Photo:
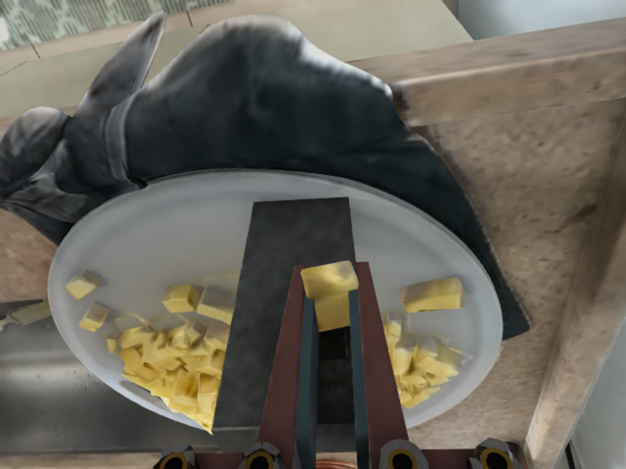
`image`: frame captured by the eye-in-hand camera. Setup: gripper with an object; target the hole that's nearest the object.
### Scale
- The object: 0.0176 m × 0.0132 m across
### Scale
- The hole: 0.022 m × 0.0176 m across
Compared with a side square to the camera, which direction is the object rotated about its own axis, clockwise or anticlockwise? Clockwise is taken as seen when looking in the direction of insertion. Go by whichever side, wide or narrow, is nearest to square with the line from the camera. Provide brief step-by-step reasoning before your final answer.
Across its leading end, its midline runs from (307, 319) to (355, 309)
Square to the camera, that would run from (307, 315) to (356, 313)
So it's rolled about 12° anticlockwise
Answer: Anticlockwise
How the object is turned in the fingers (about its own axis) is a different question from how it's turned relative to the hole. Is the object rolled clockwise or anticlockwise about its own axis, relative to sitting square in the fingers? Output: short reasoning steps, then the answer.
Across its leading end, its midline runs from (307, 319) to (355, 309)
Square in the fingers, that would run from (307, 315) to (356, 314)
So it's rolled about 14° anticlockwise
Answer: Anticlockwise
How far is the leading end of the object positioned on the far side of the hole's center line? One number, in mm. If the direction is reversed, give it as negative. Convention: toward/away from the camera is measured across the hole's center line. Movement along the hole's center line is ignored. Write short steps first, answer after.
Leading end at (331, 314), hole at (315, 338)
Gap along the axis ≈ 7.4 mm
Pushed straight in, it lands at (332, 327)
Its miss has a component of 9.7 px further from the camera
Scale that way ≈ 2.27 px/mm
Offset = 9.7 / 2.27 = 4.3 mm
Answer: 4.3
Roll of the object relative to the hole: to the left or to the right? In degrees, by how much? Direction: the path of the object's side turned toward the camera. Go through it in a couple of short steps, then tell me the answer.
Across its leading end, its midline runs from (307, 319) to (355, 309)
Matched to the hole, that would run from (307, 315) to (356, 313)
So it's rolled about 12° to the right
Answer: 12 deg right
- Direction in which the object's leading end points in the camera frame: [0.06, 0.76, 0.65]
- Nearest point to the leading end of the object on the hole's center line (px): (314, 326)
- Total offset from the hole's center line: 7.7 mm
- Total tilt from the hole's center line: 0 deg
